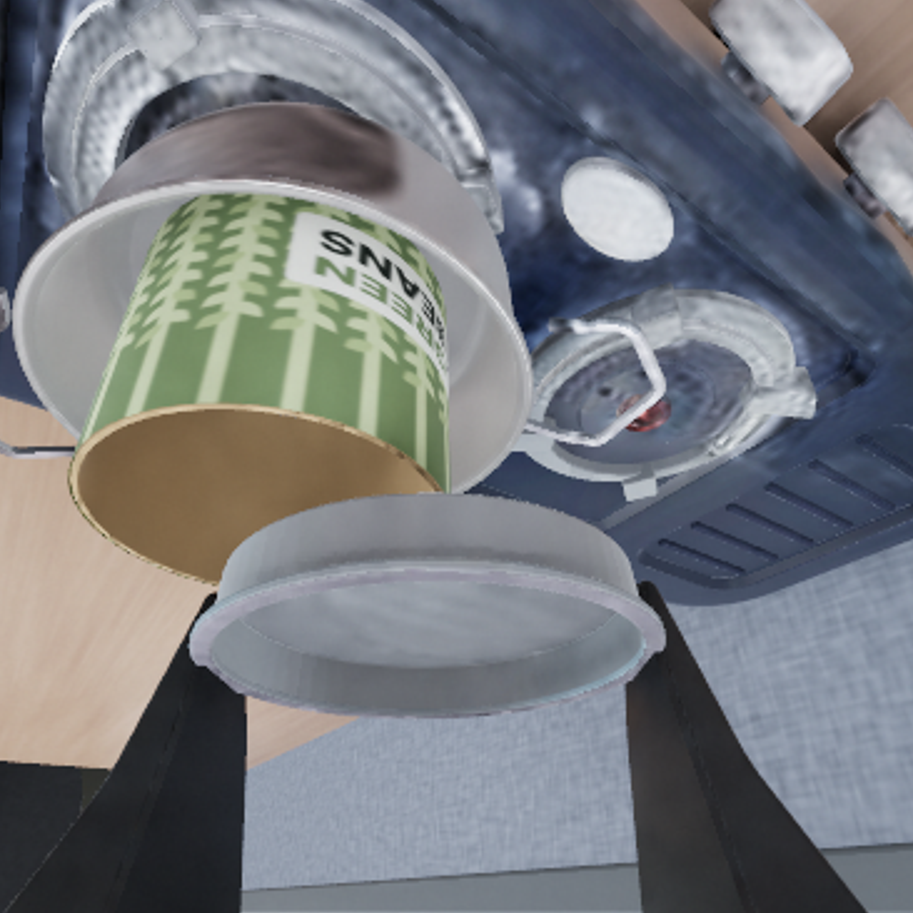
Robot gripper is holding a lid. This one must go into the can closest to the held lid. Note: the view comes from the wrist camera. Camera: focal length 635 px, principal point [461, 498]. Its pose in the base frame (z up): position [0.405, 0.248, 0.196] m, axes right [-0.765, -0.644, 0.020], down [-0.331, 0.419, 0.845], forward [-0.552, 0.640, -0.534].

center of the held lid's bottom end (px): [430, 595]
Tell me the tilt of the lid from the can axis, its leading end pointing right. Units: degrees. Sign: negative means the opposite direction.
-1
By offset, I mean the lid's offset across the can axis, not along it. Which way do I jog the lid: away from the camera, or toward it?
away
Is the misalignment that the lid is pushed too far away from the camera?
No
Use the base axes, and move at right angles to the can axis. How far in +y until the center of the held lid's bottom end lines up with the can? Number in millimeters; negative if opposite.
25
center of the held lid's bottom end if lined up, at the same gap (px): [256, 619]
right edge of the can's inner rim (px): [442, 534]
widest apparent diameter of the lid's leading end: 406 px
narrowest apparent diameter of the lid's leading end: 166 px
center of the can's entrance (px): [271, 521]
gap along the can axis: 18 mm
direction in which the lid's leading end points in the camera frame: [-0.03, -0.85, 0.52]
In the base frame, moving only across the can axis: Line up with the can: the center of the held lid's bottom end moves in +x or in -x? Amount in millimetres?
16 mm +x
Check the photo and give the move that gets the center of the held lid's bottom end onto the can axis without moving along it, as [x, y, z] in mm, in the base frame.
[16.2, 24.6, 0.0]
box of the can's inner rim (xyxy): [77, 409, 443, 592]
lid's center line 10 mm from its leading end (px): [430, 661]
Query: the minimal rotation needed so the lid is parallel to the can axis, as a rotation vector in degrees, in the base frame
[0, 1, 0]
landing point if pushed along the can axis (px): [431, 493]
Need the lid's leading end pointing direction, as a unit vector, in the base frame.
[0.02, 0.00, -1.00]
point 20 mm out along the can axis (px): [254, 630]
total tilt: 1°
